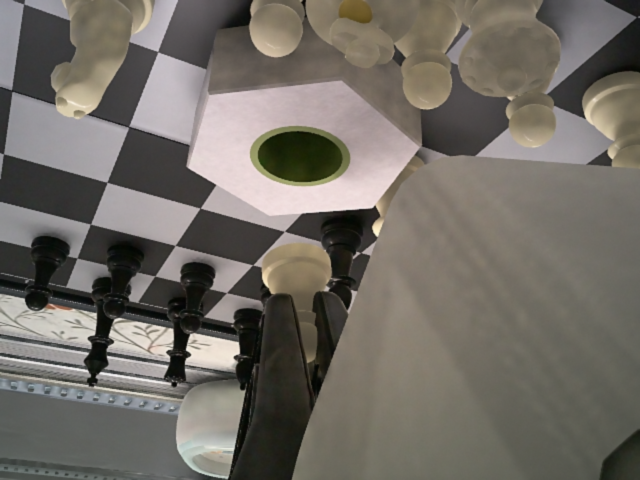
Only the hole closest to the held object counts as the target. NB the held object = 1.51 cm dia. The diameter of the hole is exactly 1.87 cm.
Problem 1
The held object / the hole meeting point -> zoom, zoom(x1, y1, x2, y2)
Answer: zoom(120, 90, 470, 440)
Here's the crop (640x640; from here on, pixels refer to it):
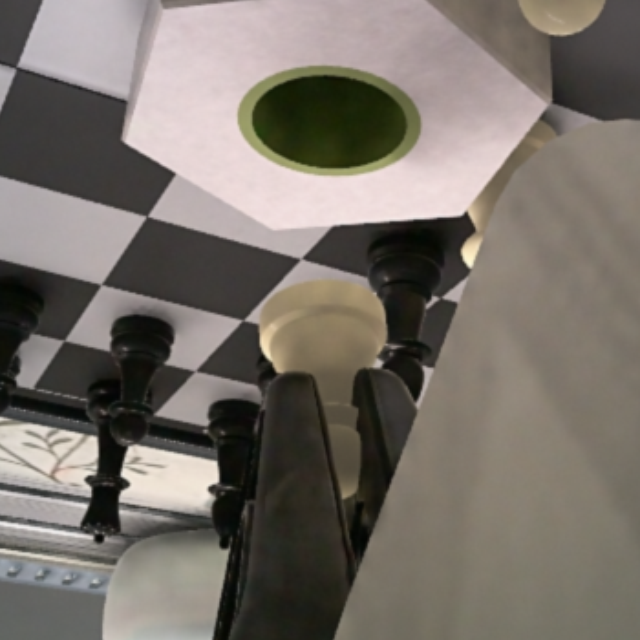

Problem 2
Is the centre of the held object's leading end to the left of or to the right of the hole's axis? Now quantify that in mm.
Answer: right, 0.5 mm

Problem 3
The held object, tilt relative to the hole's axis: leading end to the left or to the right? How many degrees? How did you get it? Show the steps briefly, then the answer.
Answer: Leading end at (322, 315)
10 mm back along its center line: (326, 386)
If it were straight, that would be at (317, 391)
The difference has a component of 9.2 px to the right
At about 8.65 px/mm, that's 9.2 / 8.65 = 1.1 mm
Its back end leans asin(1.1 / 10) = 6° that way, so its leading end points to the left
So: left, 6°

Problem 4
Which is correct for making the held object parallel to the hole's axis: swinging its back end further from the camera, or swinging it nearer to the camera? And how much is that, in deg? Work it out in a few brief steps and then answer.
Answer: Leading end at (322, 315)
10 mm back along its center line: (326, 386)
If it were straight, that would be at (317, 391)
The difference has a component of 4.7 px nearer to the camera
At about 3.54 px/mm, that's 4.7 / 3.54 = 1.3 mm
Its back end leans asin(1.3 / 10) = 7° that way, so its leading end points further from the camera
So: further, 7°

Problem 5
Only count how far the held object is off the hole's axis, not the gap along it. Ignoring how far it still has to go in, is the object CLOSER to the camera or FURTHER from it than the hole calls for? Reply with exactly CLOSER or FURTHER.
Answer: FURTHER

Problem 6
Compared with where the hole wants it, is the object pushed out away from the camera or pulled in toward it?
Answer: Pushed out

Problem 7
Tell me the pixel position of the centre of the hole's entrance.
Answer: (329, 124)

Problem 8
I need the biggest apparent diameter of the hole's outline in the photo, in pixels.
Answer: 155 px

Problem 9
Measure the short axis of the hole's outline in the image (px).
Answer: 93 px

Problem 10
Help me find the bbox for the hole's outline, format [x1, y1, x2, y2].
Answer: [251, 75, 406, 168]

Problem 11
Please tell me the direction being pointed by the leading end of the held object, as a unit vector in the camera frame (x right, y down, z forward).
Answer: [-0.08, -0.80, 0.60]

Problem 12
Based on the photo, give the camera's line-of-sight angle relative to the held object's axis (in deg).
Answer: 55°

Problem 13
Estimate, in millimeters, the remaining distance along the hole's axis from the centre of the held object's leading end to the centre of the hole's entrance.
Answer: 20.4 mm

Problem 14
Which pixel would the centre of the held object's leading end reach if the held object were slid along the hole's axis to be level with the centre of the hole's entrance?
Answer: (330, 174)
